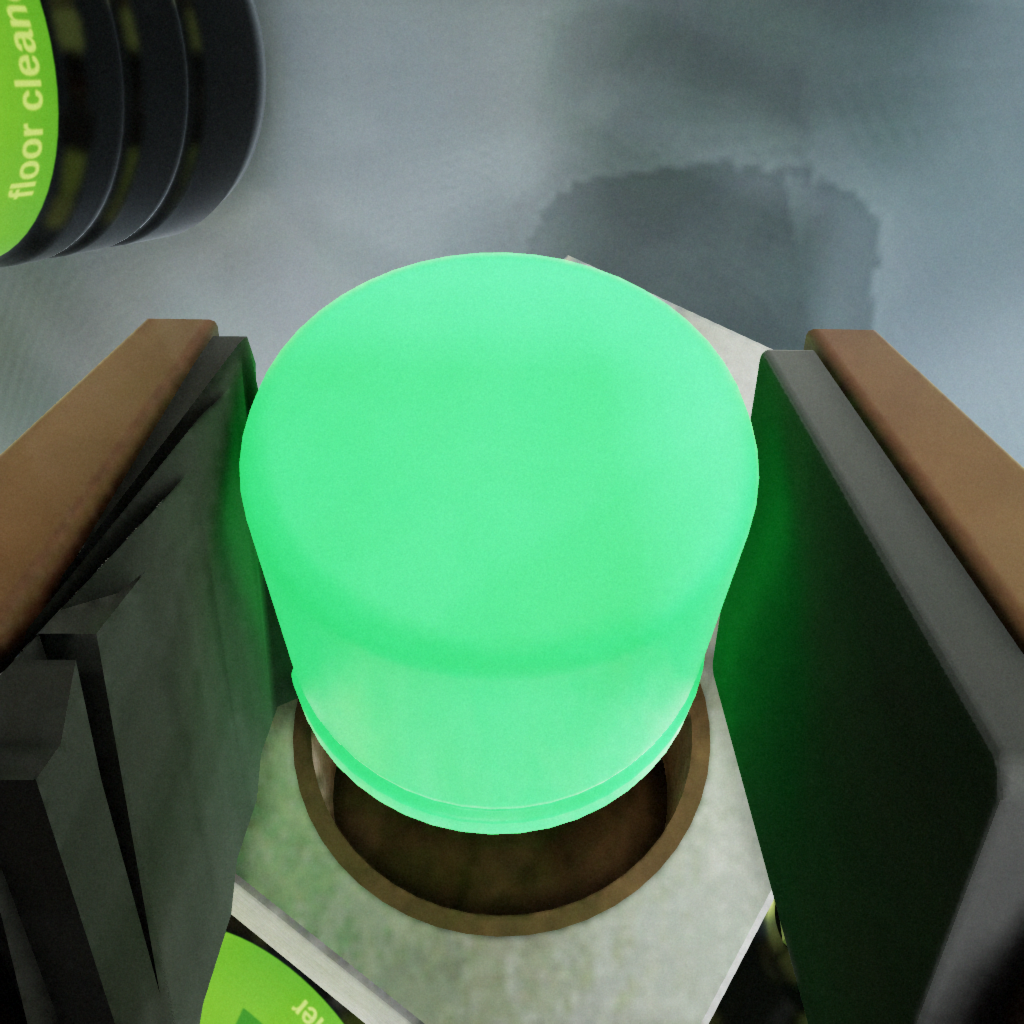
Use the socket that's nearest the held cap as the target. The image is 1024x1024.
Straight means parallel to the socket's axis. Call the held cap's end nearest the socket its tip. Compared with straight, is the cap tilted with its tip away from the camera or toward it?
It's tilted with its tip away from the camera.

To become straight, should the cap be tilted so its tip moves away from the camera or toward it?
It should be tilted so its tip moves toward the camera.

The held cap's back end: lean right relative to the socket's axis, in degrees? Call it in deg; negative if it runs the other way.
0

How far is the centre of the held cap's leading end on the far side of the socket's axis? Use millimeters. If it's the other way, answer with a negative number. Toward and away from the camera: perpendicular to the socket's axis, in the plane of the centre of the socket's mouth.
-0.2
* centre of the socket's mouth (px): [502, 718]
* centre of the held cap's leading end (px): [496, 631]
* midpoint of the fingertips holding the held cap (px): [509, 519]
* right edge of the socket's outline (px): [691, 721]
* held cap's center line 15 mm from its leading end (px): [498, 524]
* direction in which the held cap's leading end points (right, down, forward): [-0.02, 0.54, 0.84]
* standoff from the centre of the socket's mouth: 15.6 mm
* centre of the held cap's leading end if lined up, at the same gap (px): [504, 629]
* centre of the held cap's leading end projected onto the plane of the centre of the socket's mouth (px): [495, 719]
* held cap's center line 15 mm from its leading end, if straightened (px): [498, 513]
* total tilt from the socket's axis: 3°
